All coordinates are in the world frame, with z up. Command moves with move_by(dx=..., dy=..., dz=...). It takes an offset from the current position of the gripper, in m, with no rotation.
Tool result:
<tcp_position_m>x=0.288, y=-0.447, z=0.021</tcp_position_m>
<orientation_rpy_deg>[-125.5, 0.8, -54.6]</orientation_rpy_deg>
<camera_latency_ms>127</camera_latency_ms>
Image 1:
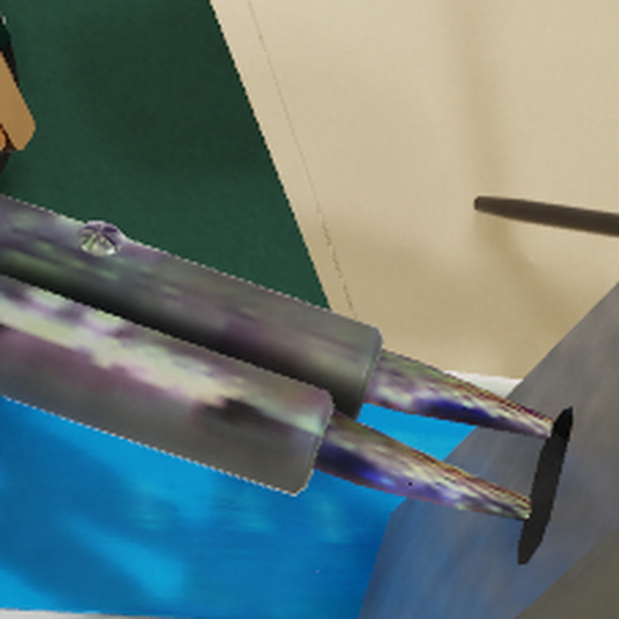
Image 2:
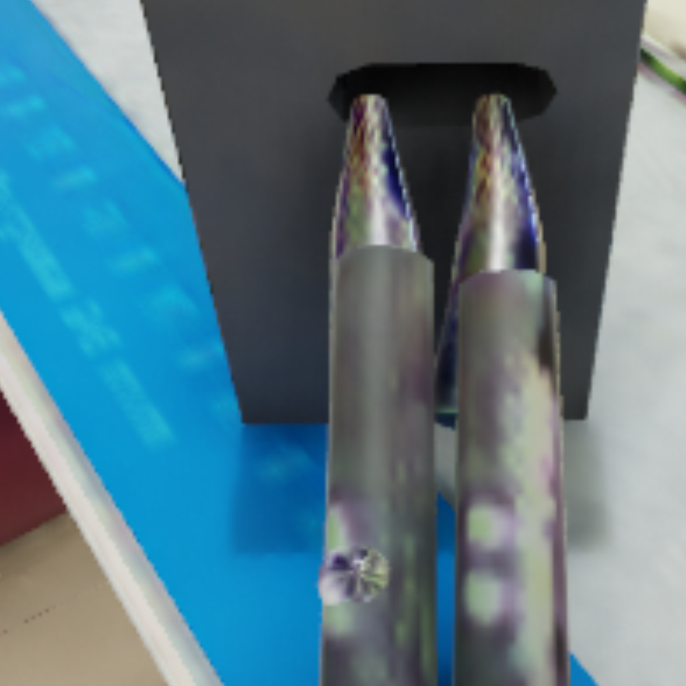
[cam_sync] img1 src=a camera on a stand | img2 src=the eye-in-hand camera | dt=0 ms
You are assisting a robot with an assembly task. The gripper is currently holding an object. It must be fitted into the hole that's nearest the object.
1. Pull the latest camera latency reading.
127 ms
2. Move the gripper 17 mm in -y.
move_by(dx=0.000, dy=-0.017, dz=0.000)
